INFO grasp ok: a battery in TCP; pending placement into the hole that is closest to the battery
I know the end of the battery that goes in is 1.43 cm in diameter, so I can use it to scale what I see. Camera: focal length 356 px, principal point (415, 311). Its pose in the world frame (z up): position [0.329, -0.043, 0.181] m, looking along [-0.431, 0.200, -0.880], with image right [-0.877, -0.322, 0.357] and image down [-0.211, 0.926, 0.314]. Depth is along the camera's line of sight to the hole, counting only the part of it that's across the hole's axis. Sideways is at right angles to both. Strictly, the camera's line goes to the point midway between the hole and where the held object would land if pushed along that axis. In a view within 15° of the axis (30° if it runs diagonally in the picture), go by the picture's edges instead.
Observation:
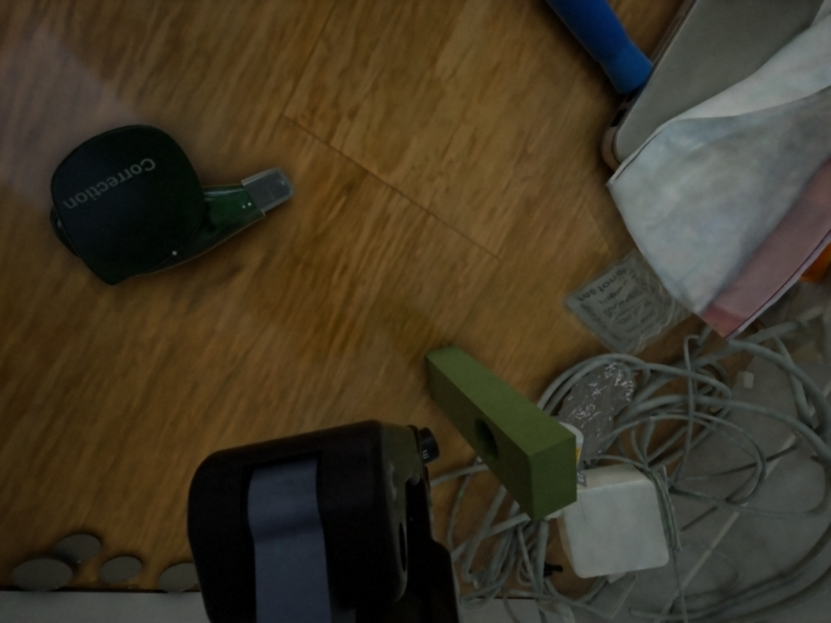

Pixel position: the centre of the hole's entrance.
(485, 439)
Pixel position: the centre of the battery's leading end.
(432, 442)
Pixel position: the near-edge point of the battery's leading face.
(436, 440)
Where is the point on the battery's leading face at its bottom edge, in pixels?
(439, 458)
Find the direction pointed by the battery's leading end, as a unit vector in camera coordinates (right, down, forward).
[0.90, -0.29, 0.33]
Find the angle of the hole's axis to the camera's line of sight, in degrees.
69 degrees
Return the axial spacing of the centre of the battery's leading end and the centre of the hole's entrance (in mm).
23.5 mm
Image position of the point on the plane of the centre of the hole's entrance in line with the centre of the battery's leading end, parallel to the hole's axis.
(479, 423)
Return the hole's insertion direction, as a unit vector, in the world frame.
[-0.88, -0.47, 0.00]
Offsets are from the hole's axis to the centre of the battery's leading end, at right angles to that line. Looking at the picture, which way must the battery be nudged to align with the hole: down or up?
Down
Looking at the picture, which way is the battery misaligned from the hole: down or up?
Up
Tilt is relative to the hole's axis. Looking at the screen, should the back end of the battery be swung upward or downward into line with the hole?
upward
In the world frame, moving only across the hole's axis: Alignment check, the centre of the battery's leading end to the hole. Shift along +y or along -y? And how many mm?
+y, 4.4 mm
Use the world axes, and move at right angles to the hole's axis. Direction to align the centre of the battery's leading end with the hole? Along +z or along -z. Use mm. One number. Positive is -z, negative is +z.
-4.9
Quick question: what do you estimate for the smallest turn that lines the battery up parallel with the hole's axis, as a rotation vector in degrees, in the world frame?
[-2, 3, -1]
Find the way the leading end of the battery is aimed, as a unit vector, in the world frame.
[-0.87, -0.49, -0.06]
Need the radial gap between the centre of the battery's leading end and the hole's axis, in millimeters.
7.0 mm
